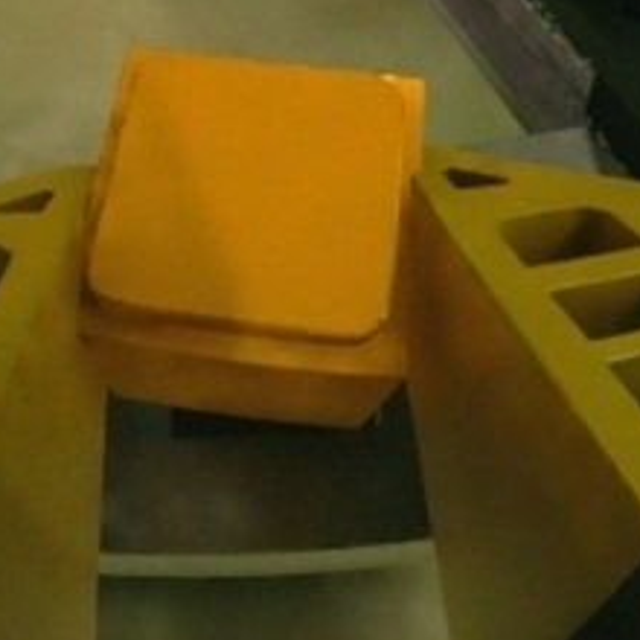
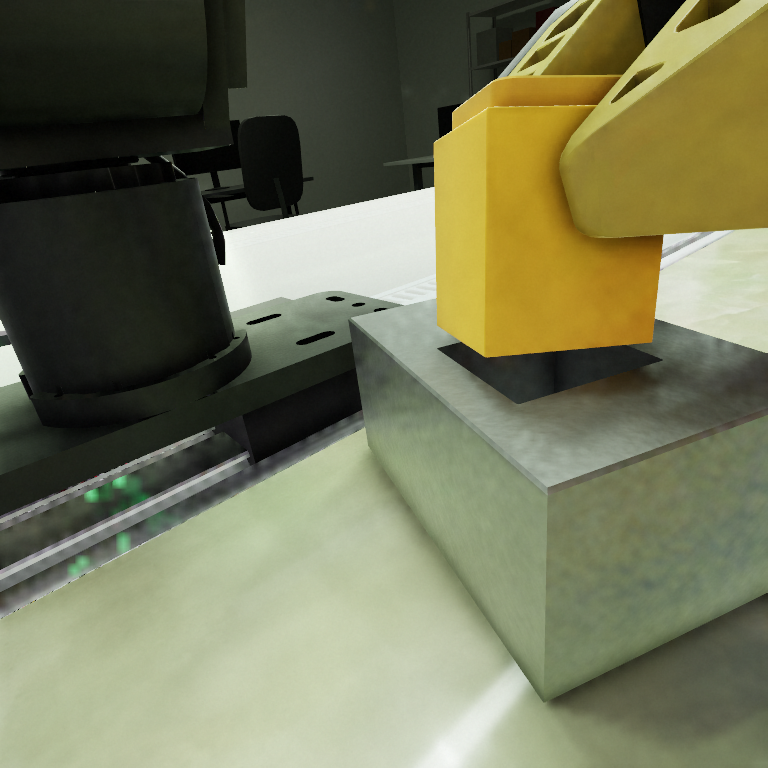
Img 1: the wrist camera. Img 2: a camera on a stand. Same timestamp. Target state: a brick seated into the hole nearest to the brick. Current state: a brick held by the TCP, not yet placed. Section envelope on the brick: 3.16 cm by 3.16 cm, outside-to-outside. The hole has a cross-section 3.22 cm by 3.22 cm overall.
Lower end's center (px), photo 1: (254, 304)
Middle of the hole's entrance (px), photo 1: (253, 326)
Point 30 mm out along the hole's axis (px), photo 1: (221, 235)
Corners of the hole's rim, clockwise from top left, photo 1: (143, 232), (359, 215), (381, 424), (133, 438)
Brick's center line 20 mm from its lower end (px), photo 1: (254, 260)
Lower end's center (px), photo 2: (531, 333)
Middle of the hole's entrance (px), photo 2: (539, 353)
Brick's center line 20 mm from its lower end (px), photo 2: (535, 231)
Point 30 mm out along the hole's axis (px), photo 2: (541, 202)
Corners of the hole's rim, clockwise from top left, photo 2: (436, 348), (555, 317), (664, 360), (517, 404)
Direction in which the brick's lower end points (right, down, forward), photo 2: [0.05, 0.95, 0.29]
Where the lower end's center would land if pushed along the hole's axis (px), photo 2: (531, 354)
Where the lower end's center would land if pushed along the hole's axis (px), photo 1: (258, 315)

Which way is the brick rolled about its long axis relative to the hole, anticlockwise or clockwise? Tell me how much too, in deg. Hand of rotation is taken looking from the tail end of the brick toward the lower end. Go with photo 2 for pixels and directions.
10° clockwise

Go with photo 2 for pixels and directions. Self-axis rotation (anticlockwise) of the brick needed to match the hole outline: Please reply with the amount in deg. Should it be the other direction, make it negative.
10

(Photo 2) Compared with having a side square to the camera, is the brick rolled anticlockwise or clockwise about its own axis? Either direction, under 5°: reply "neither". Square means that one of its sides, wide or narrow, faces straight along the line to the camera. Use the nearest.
Anticlockwise

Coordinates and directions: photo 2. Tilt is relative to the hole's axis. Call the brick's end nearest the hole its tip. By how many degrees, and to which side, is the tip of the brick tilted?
2° to the left

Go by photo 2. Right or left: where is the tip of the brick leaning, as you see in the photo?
left

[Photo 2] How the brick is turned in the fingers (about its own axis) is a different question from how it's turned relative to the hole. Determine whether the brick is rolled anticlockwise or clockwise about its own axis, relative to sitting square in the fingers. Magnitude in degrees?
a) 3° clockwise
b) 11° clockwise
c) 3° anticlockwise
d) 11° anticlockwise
b

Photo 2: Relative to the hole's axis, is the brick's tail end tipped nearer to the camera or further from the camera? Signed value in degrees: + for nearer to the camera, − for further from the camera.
-9
